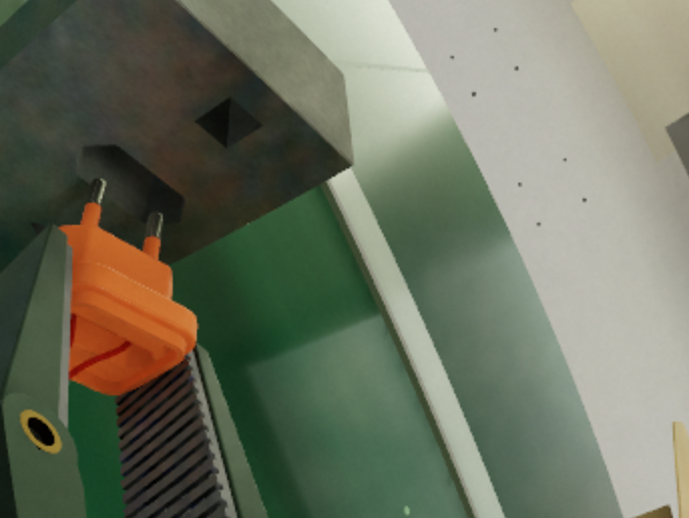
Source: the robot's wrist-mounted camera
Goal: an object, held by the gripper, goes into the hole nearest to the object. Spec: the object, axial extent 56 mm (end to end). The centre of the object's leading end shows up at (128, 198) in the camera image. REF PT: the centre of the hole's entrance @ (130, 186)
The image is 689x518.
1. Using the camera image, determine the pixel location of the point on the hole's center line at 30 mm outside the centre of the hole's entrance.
(110, 281)

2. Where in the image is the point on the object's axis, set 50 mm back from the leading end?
(94, 369)

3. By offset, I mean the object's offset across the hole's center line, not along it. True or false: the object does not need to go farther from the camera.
True

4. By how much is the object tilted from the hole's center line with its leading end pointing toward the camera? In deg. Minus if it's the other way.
-1

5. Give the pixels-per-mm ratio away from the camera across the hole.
2.7

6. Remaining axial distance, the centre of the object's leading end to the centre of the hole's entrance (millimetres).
2.1 mm

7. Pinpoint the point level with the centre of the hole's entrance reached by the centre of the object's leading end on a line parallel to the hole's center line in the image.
(129, 192)

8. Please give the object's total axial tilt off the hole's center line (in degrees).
2 degrees
